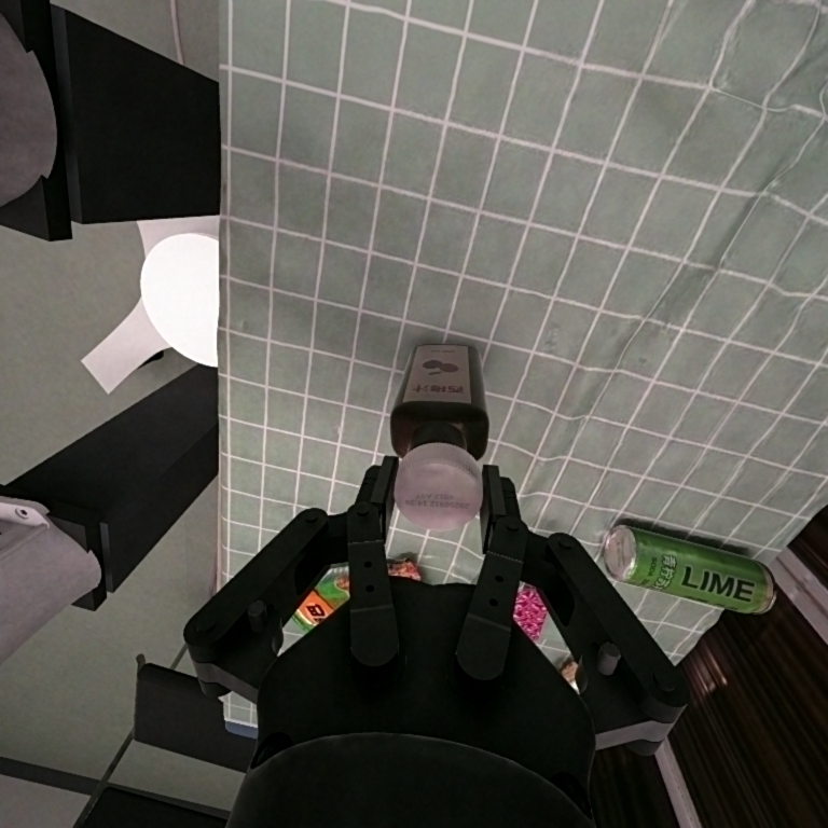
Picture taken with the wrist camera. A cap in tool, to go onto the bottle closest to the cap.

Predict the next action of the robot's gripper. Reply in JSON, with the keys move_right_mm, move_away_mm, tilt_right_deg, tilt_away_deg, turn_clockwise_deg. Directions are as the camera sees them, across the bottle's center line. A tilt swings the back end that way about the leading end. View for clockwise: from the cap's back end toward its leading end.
{"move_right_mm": -2.2, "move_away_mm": 10.0, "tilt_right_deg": 0, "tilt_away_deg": 0, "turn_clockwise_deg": 0}
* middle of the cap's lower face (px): (439, 478)
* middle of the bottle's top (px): (435, 466)
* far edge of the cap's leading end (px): (436, 511)
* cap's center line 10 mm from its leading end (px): (438, 491)
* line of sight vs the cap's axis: 37°
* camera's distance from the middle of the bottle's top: 22.7 cm
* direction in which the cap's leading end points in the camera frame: [0.10, -0.46, 0.88]
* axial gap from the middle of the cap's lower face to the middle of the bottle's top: 23 mm
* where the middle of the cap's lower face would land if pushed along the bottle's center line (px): (441, 452)
